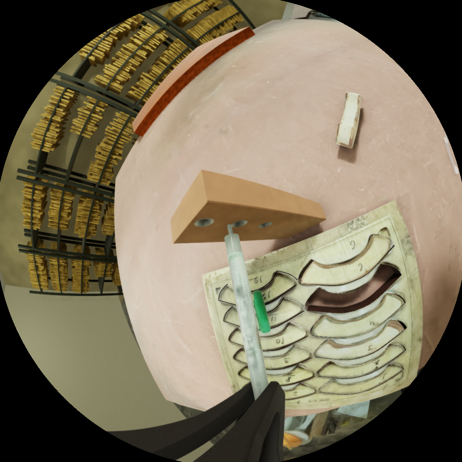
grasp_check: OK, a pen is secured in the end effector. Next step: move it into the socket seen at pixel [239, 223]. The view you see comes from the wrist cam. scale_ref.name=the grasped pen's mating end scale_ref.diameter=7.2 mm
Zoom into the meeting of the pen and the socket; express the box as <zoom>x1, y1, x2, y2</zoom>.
<zoom>170, 210, 270, 310</zoom>
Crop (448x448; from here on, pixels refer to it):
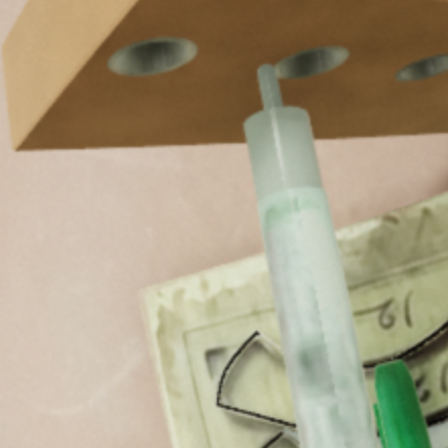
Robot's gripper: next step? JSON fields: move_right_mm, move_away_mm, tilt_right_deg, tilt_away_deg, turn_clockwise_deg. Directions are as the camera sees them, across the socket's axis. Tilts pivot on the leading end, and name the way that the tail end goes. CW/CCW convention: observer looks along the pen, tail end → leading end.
{"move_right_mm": 5.4, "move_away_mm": 8.6, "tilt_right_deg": 2, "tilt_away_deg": 8, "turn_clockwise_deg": 0}
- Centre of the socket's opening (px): (310, 63)
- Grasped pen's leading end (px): (265, 65)
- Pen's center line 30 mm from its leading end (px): (315, 323)
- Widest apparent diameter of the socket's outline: 64 px
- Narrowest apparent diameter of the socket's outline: 22 px
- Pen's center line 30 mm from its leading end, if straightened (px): (329, 323)
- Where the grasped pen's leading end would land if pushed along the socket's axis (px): (261, 50)
